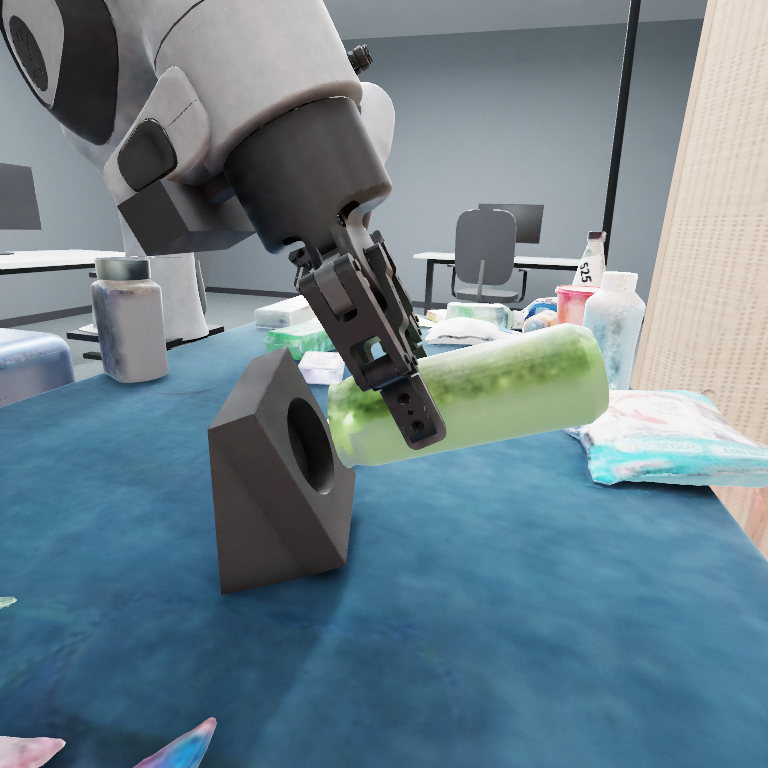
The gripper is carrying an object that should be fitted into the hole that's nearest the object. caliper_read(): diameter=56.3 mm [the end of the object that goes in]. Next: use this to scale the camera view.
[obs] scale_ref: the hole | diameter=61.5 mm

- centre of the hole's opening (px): x=312, y=445
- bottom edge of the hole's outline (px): x=328, y=493
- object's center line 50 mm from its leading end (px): x=421, y=407
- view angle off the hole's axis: 68.7°
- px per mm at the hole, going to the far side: 0.6
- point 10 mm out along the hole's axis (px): x=327, y=440
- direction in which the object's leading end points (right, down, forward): [-0.96, 0.22, 0.17]
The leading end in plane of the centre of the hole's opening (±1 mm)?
no
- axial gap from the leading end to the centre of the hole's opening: 21.7 mm
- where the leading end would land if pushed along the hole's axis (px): x=308, y=435
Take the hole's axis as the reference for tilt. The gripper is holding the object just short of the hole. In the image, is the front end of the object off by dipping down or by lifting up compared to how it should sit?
up
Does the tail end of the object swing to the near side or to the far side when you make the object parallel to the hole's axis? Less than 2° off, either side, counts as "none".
none
